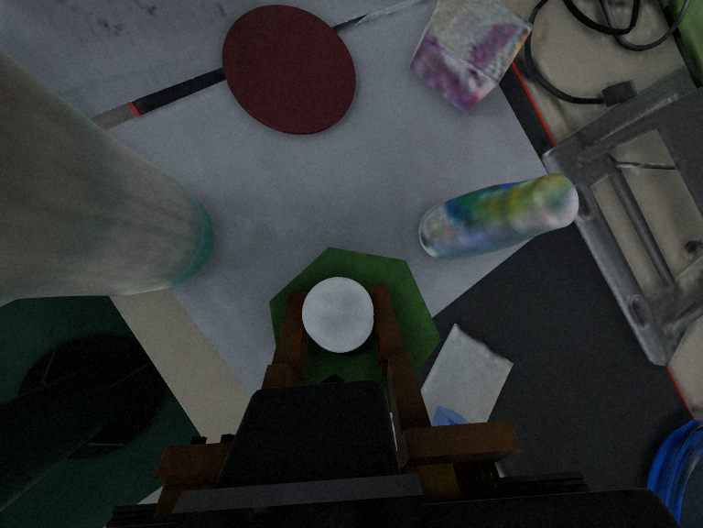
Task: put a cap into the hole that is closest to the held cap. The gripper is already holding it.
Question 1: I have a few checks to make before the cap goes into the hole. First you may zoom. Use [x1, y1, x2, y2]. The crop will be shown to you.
[270, 260, 440, 430]
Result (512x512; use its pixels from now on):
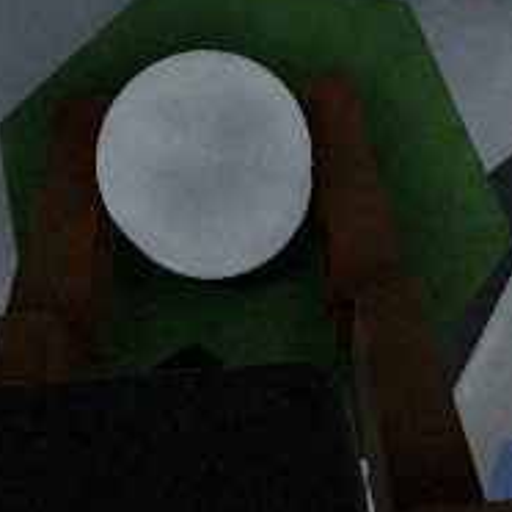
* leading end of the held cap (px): (212, 173)
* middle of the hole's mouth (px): (241, 178)
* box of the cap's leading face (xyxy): [114, 77, 312, 278]
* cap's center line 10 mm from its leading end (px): (206, 159)
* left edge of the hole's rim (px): (137, 179)
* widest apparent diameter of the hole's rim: 212 px
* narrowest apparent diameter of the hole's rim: 207 px
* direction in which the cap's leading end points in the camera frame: [0.05, 0.39, 0.92]
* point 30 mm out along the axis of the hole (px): (224, 118)
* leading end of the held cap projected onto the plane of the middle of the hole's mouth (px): (217, 185)

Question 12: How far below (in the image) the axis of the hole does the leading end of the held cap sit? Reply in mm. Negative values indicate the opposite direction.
+1

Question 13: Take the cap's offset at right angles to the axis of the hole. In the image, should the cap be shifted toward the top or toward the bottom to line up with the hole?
Toward the top

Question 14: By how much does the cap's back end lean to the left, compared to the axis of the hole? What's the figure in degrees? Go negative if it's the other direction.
-1

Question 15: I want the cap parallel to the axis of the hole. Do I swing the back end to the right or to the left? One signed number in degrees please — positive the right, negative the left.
-1

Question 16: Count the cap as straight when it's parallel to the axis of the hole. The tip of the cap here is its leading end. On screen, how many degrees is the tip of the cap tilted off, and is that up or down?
4°, up

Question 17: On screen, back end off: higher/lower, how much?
Lower, 4°
